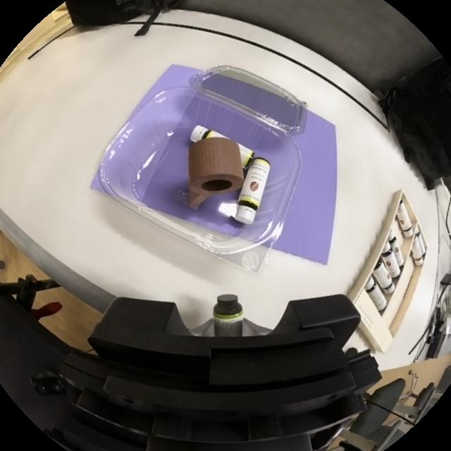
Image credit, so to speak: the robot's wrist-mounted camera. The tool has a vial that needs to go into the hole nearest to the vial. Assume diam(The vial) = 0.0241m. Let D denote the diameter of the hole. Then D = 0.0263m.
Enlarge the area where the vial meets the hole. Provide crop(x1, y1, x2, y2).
crop(90, 130, 370, 410)
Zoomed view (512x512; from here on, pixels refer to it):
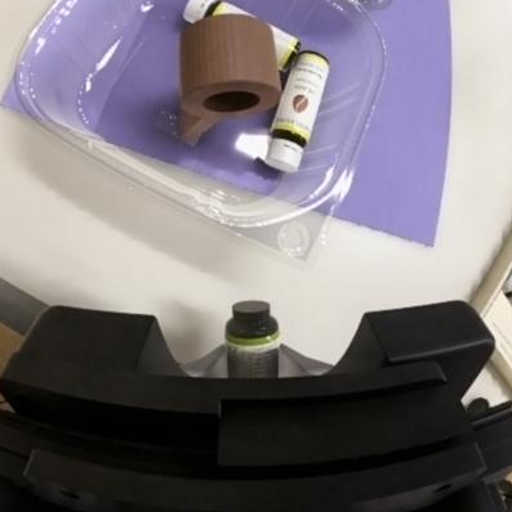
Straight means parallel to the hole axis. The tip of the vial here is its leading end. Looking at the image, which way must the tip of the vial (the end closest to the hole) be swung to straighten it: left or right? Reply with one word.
left
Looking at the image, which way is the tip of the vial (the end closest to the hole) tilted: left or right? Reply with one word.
right
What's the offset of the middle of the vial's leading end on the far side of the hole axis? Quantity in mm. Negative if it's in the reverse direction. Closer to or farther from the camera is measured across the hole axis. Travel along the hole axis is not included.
-0.3
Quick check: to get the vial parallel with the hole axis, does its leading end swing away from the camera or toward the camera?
away
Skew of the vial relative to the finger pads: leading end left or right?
left
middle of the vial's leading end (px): (251, 306)
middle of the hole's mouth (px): (231, 102)
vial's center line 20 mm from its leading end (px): (252, 347)
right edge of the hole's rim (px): (260, 100)
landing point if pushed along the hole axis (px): (232, 102)
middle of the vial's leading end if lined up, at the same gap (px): (250, 305)
